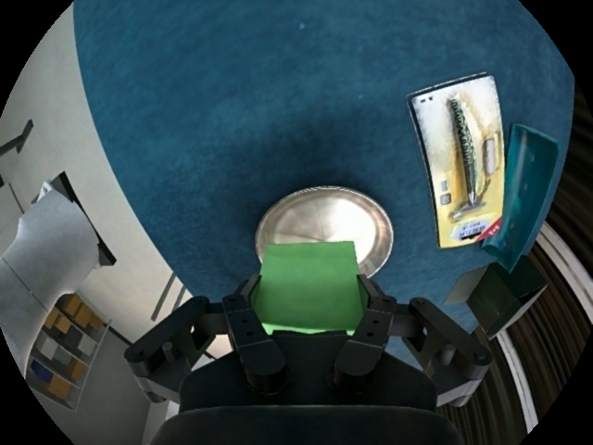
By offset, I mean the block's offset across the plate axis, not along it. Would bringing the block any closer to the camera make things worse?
Yes
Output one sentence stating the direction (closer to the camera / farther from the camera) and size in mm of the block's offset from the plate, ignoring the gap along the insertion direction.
The block is 4.2 mm closer to the camera.
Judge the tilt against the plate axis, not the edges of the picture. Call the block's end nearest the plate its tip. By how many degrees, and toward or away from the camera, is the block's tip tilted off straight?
3 degrees, away from the camera.
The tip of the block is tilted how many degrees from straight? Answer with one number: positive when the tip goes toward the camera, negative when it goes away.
-3°
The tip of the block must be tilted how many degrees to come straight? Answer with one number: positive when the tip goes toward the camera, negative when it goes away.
+3°
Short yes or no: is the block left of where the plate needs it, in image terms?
Yes
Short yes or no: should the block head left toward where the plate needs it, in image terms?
No
